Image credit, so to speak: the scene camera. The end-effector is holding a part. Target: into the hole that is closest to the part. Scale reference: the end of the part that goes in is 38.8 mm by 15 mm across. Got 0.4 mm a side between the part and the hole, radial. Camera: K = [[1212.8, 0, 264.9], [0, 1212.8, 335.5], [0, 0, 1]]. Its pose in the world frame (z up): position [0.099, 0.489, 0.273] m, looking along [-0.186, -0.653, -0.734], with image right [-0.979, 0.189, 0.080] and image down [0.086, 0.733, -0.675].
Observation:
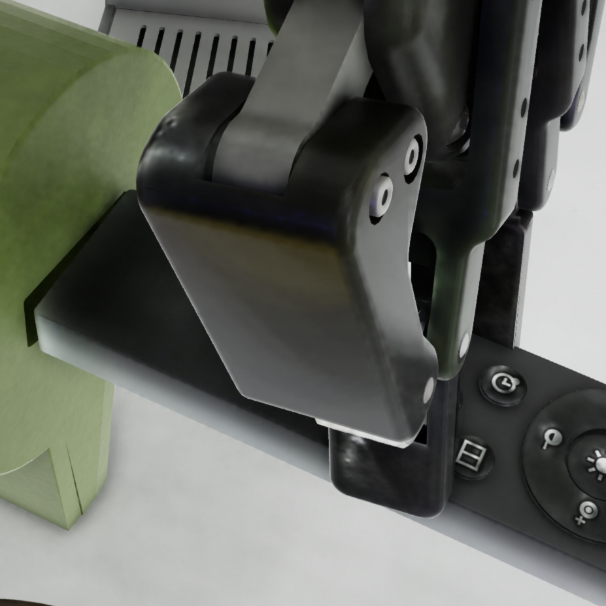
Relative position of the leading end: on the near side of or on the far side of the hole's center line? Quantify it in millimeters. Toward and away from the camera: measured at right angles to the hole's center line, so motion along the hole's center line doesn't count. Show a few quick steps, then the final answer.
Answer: Leading end at [83, 268], hole at [78, 269]
Gap along the axis ≈ 1.8 mm
Pushed straight in, it lands at [76, 265]
Its miss has a component of 3.3 px to the near side
Scale that way ≈ 1.91 px/mm
Offset = 3.3 / 1.91 = 1.7 mm
Answer: 1.7 mm to the near side
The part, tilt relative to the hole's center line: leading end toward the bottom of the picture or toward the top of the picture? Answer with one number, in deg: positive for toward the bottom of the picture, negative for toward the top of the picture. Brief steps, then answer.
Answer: Leading end at [83, 268]
50 mm back along its center line: [295, 361]
If it were straight, that would be at [295, 358]
The difference has a component of 3.1 px toward the bottom of the picture
At about 4.94 px/mm, that's 3.1 / 4.94 = 0.6 mm
Its rear end leans asin(0.6 / 50) = 1° that way, so its leading end points toward the top of the picture
Answer: -1
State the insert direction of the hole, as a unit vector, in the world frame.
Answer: [0.80, -0.61, 0.00]
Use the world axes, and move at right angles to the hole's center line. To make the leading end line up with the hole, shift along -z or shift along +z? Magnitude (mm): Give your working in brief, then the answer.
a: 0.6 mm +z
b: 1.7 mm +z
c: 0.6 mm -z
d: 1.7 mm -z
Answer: Move toward the bottom of the picture ≈ 0.7 mm, along [0.46, 0.61, -0.65]
Move to the far side ≈ 1.7 mm, along [-0.39, -0.51, -0.76]
z: 0.7 × -0.65 + 1.7 × -0.76 = -1.7 mm
Answer: d
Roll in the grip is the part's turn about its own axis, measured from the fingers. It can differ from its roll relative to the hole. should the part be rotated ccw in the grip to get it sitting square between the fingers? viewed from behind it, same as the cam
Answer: no
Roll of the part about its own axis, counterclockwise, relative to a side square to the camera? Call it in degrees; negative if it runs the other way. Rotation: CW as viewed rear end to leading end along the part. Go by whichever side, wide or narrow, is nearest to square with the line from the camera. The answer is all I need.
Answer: -33
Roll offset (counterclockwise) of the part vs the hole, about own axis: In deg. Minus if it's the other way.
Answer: 7
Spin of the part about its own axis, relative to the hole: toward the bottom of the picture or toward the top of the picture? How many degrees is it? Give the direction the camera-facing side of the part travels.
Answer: 7° down
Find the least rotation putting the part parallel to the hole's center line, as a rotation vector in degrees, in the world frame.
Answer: [1, 2, -1]
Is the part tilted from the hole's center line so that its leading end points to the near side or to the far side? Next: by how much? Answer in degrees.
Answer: 2° to the near side
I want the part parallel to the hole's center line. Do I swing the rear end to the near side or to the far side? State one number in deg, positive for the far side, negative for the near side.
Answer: -2
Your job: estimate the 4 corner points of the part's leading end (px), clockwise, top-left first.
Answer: [128, 185], [130, 230], [37, 354], [30, 312]
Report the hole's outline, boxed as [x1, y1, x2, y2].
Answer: [23, 189, 126, 353]
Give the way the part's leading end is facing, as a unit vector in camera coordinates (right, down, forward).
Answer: [-0.90, -0.39, 0.21]
